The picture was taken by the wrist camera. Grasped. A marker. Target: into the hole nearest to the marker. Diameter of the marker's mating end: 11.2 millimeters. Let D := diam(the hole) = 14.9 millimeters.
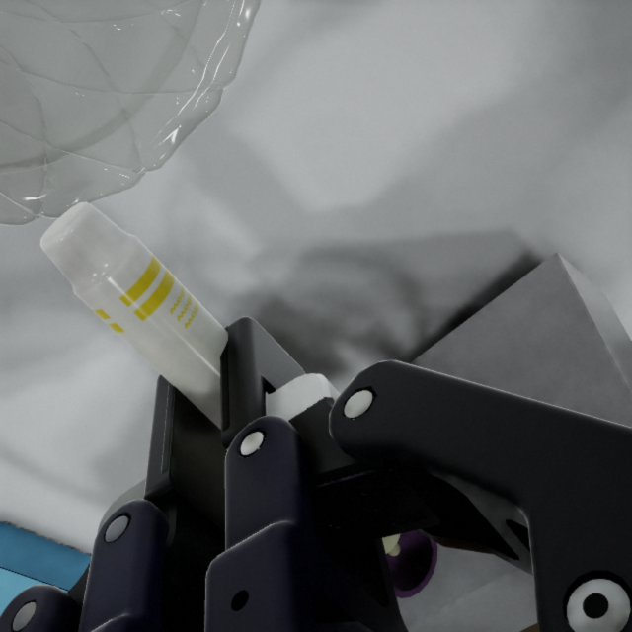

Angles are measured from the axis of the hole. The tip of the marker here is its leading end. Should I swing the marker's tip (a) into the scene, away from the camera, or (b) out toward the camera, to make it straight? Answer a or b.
b
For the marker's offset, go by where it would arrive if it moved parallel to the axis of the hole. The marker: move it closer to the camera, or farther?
Closer
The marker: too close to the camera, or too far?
Too far
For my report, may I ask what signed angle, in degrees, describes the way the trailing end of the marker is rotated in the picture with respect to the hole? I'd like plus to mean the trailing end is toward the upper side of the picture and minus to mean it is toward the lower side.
+14°
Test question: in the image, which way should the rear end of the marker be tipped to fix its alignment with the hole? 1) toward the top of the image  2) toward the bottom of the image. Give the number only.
2
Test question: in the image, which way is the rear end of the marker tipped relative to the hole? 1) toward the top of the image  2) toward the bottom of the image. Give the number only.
1
